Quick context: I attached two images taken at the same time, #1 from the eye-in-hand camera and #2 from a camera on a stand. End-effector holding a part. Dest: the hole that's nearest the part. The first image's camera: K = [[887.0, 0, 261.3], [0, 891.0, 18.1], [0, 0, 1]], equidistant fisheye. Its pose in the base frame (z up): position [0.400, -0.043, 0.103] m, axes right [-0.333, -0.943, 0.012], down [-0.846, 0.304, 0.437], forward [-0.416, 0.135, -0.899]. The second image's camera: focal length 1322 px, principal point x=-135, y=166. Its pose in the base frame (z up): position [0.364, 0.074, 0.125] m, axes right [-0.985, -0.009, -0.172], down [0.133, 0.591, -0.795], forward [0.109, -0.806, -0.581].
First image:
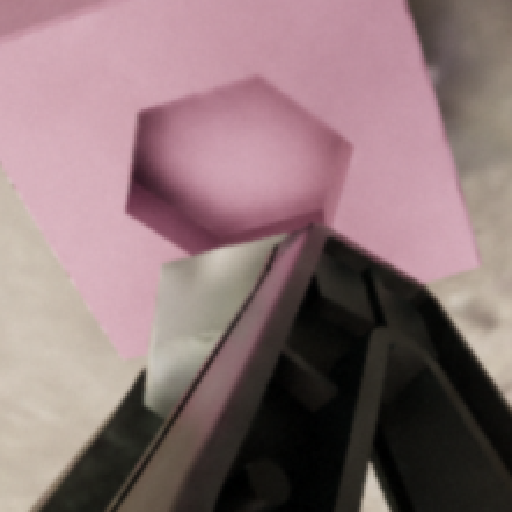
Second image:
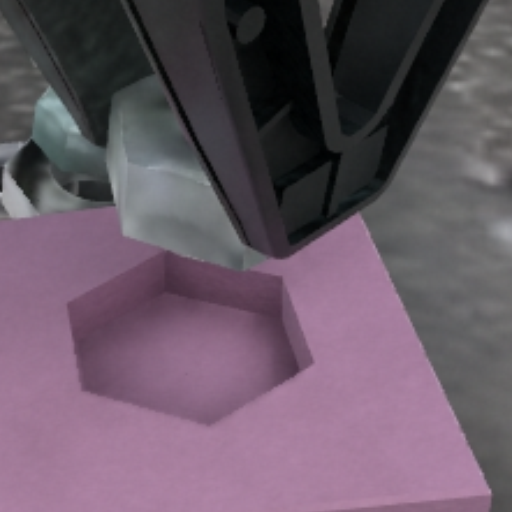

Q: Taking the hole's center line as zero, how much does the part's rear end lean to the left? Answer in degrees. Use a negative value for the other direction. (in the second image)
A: -7
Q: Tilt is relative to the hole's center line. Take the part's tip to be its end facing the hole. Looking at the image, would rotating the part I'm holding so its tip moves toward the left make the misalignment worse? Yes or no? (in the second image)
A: Yes
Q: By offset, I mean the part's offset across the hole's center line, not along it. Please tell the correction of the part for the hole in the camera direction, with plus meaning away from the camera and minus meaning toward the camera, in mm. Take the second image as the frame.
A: -1.7 mm
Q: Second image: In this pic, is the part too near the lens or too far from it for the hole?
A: Too far
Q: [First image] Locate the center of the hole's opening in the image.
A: x=236, y=181
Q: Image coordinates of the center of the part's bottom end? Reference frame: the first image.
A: x=260, y=308
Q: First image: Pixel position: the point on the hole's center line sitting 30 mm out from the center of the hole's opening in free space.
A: x=232, y=412
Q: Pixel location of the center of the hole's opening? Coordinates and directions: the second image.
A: x=184, y=331
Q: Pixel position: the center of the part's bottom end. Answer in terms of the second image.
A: x=215, y=198
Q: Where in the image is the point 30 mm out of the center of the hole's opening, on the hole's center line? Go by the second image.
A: x=173, y=82
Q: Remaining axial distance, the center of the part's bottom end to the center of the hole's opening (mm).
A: 15.6 mm
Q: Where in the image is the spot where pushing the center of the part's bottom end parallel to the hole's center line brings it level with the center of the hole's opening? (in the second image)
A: x=218, y=319
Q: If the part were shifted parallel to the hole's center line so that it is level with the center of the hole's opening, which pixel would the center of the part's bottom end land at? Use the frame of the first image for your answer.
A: x=258, y=203
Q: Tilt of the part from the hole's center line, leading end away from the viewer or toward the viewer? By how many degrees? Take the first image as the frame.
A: 7 degrees toward
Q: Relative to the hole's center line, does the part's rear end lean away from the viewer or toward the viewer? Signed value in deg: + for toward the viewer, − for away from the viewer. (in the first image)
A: -7
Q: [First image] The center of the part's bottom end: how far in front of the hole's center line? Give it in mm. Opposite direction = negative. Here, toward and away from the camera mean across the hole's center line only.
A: -2.9
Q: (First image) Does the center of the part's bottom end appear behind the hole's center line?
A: Yes
